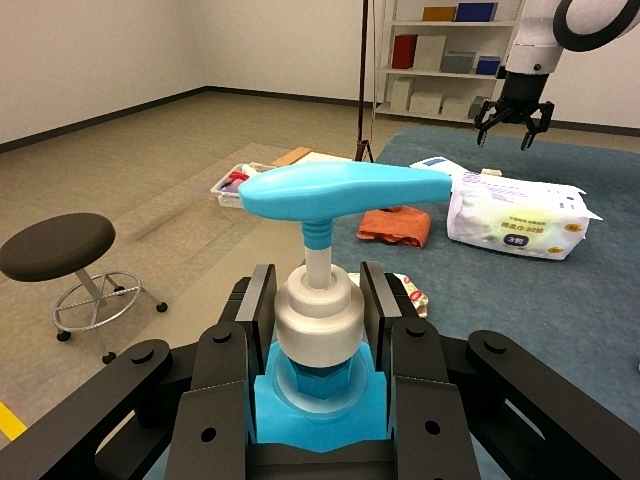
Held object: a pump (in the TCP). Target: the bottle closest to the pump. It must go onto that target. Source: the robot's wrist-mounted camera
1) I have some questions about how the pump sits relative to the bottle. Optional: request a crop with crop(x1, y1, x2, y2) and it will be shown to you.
crop(140, 20, 530, 410)
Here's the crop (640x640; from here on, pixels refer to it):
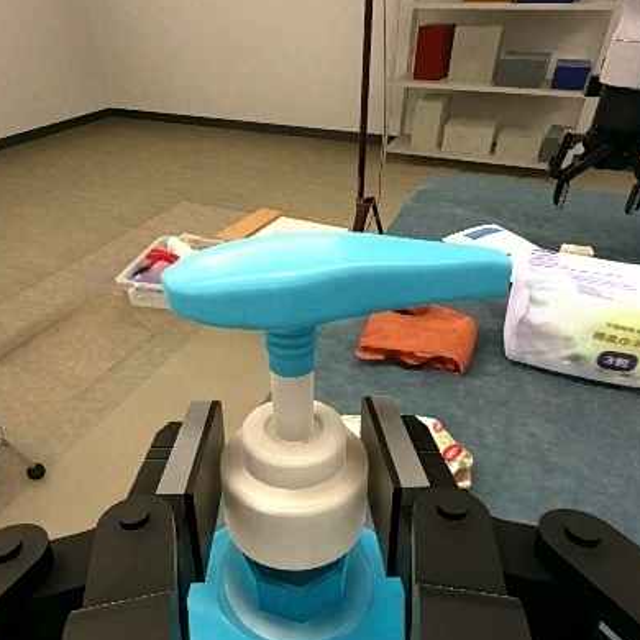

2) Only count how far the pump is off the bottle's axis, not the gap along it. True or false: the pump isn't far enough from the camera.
False

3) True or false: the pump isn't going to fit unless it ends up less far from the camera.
True

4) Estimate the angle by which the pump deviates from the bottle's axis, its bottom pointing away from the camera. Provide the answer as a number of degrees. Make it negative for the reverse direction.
-7

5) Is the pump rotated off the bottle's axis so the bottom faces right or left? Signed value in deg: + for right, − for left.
0
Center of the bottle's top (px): (295, 537)
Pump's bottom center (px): (295, 509)
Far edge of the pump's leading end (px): (294, 461)
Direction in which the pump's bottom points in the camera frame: [0.02, 0.86, 0.51]
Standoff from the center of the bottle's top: 9.0 mm
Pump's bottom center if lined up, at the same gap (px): (294, 517)
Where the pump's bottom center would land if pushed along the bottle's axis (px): (295, 529)
